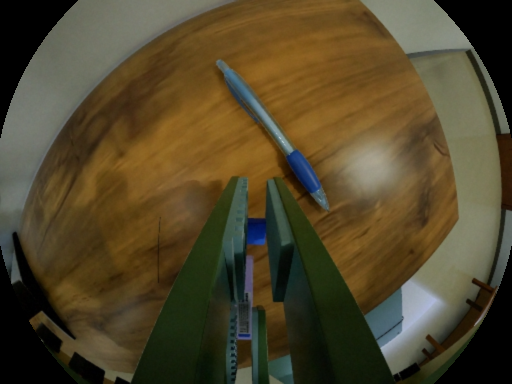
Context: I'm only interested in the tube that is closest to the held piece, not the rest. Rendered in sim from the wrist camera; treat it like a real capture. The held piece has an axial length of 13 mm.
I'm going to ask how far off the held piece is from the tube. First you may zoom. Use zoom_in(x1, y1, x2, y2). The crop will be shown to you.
zoom_in(190, 200, 290, 300)
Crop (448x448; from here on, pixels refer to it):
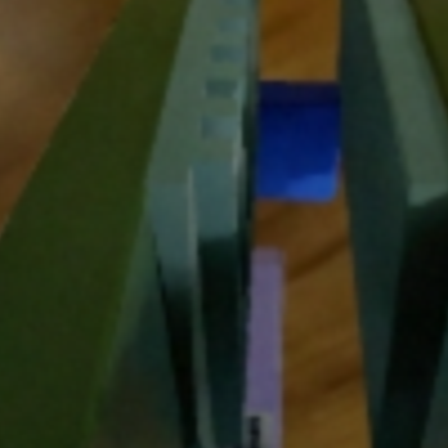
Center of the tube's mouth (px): (238, 256)
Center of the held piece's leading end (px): (293, 190)
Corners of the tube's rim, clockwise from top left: (199, 248), (278, 249), (278, 264), (197, 262)
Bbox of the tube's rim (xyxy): [197, 248, 278, 264]
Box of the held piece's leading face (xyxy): [249, 180, 336, 201]
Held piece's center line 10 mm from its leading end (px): (294, 113)
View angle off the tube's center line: 63 deg
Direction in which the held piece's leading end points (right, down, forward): [-0.02, 0.93, 0.36]
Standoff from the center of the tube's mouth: 10.4 mm
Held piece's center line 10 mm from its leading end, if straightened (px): (294, 103)
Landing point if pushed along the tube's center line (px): (291, 274)

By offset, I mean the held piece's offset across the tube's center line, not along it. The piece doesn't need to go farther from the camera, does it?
Yes, it does.

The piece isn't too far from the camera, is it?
No, it isn't.

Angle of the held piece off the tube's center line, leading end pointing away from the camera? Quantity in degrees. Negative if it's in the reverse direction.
15

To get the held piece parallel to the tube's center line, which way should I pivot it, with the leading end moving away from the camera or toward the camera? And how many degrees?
Toward, 15 deg
